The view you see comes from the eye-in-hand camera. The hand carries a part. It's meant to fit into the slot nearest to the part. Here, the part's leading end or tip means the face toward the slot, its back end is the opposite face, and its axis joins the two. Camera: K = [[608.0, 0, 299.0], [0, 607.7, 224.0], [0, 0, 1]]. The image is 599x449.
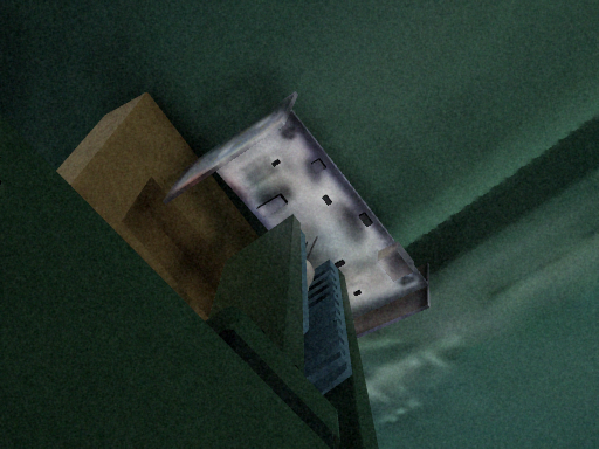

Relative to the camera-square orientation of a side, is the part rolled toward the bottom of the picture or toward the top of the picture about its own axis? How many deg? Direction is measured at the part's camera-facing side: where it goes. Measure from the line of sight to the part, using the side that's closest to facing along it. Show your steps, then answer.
Across its leading end, its midline runs from (174, 183) to (315, 336)
Square to the camera, that would run from (196, 168) to (302, 362)
So it's rolled about 25° toward the bottom of the picture
Answer: 25 degrees down
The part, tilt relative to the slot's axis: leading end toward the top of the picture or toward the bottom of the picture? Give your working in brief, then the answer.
Leading end at (249, 264)
30 mm back along its center line: (326, 222)
If it were straight, that would be at (332, 236)
The difference has a component of 15.1 px toward the top of the picture
At about 3.44 px/mm, that's 15.1 / 3.44 = 4.4 mm
Its back end leans asin(4.4 / 30) = 8° that way, so its leading end points toward the bottom of the picture
Answer: Down
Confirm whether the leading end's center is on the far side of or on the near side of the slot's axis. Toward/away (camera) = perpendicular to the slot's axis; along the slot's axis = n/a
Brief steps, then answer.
Leading end at (249, 264), slot at (208, 280)
Gap along the axis ≈ 13.1 mm
Pushed straight in, it lands at (217, 275)
Its miss has a component of 9.5 px to the far side
Scale that way ≈ 1.88 px/mm
Offset = 9.5 / 1.88 = 5.1 mm
Answer: Far side
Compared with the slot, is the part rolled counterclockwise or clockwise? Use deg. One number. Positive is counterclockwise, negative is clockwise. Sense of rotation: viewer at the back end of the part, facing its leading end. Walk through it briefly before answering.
Across its leading end, its midline runs from (174, 183) to (315, 336)
Matched to the slot, that would run from (172, 187) to (316, 331)
So it's rolled about 4° clockwise
Answer: -4
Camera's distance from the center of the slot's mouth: 19.5 cm
